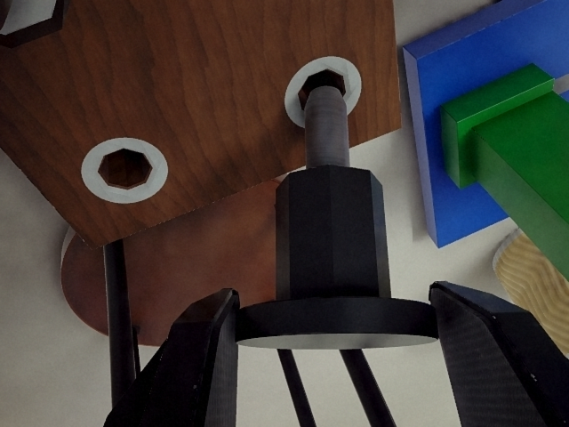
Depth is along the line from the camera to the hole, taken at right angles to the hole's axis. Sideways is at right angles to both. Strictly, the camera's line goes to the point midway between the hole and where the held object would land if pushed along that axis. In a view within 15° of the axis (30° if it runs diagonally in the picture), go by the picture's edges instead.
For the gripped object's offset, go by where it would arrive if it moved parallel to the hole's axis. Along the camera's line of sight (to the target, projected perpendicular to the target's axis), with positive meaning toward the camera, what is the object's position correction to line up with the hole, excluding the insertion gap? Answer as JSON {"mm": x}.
{"mm": -2}
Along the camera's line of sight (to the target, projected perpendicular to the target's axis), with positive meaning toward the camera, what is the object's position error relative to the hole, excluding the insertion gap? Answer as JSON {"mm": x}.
{"mm": 2}
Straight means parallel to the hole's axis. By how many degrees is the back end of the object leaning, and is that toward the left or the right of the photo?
27°, toward the left.
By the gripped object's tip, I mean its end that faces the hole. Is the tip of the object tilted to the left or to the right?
The tip is tilted to the right.
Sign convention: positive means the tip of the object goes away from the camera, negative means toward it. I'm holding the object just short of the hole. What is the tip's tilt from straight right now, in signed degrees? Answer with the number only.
-15
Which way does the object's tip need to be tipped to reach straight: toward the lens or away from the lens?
Away from the lens, by 15°.
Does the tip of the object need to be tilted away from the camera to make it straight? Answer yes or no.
yes
